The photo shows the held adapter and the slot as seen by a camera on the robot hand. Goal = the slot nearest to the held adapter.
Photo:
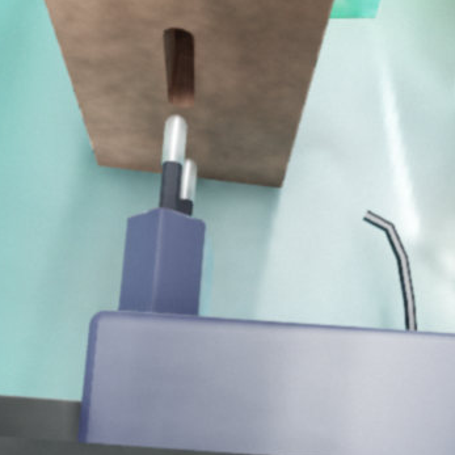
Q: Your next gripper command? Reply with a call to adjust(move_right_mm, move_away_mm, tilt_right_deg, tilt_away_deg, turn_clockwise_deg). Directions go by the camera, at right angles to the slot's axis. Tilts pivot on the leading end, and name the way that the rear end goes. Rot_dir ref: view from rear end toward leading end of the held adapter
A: adjust(-2.2, -4.0, -2, -5, 5)
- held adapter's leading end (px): (183, 139)
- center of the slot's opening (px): (180, 71)
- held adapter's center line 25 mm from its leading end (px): (171, 267)
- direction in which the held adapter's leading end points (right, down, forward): [0.07, -0.99, 0.12]
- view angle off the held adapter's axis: 66 degrees
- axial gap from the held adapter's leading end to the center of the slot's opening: 12 mm
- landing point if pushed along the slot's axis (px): (190, 86)
